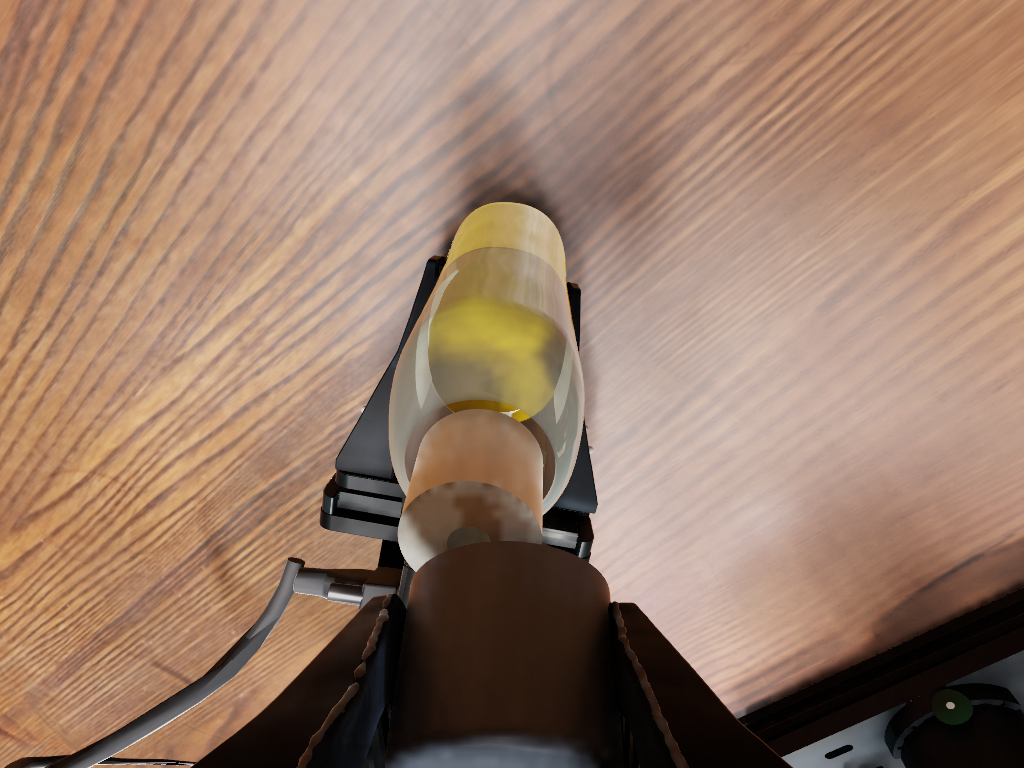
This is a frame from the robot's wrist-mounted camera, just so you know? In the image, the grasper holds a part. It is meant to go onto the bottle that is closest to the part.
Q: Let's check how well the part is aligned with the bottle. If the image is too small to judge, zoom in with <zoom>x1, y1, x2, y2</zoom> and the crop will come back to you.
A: <zoom>360, 348, 780, 768</zoom>
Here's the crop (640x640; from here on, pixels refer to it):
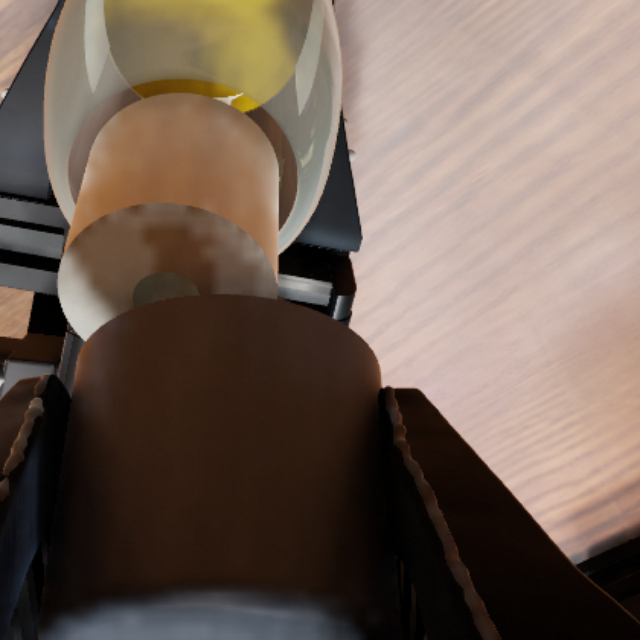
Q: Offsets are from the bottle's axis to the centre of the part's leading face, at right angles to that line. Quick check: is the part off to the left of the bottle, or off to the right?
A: It's off to the right.
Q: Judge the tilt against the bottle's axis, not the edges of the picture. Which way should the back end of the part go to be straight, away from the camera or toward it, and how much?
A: Toward the camera, 15 degrees.
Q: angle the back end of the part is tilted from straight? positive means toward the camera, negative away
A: -15°
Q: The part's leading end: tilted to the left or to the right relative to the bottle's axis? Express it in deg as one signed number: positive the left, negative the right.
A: 2
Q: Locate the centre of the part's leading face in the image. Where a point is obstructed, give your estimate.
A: (228, 380)
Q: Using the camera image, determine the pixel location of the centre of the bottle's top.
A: (166, 298)
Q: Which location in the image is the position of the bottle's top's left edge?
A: (54, 288)
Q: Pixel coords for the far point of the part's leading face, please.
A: (217, 449)
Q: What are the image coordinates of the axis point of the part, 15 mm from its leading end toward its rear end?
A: (223, 528)
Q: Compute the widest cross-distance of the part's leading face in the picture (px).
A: 305
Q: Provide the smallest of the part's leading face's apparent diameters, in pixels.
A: 155
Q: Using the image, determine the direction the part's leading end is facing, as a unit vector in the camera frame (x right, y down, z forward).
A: [0.03, -0.67, 0.74]
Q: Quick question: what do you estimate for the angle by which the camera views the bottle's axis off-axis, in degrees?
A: 42
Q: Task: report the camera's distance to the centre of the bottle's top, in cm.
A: 11.3 cm
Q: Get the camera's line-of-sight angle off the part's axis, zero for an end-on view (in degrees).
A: 61
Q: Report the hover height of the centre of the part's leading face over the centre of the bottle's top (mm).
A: 12.1
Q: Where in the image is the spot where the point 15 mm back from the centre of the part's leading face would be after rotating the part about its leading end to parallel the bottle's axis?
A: (222, 505)
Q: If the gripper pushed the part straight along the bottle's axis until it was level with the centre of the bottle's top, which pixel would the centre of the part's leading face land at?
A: (232, 301)
